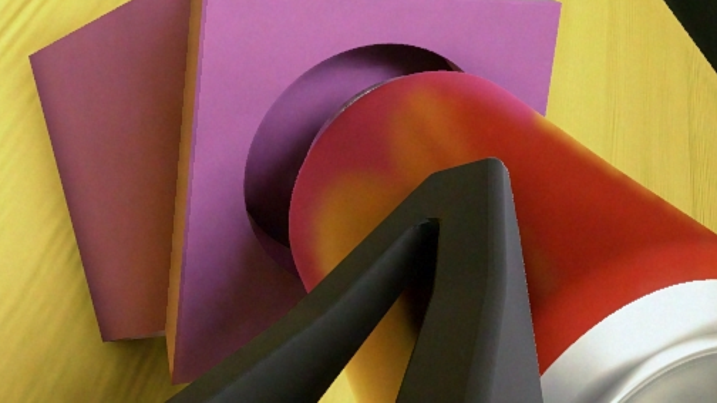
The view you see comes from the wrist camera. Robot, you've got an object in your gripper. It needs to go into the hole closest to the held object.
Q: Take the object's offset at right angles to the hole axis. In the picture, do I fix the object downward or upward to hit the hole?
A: Fix it upward in the picture.
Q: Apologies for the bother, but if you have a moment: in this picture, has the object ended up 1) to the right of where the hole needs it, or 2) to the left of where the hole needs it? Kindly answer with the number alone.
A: 1
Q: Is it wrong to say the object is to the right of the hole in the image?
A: No
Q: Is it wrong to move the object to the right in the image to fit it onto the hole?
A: Yes
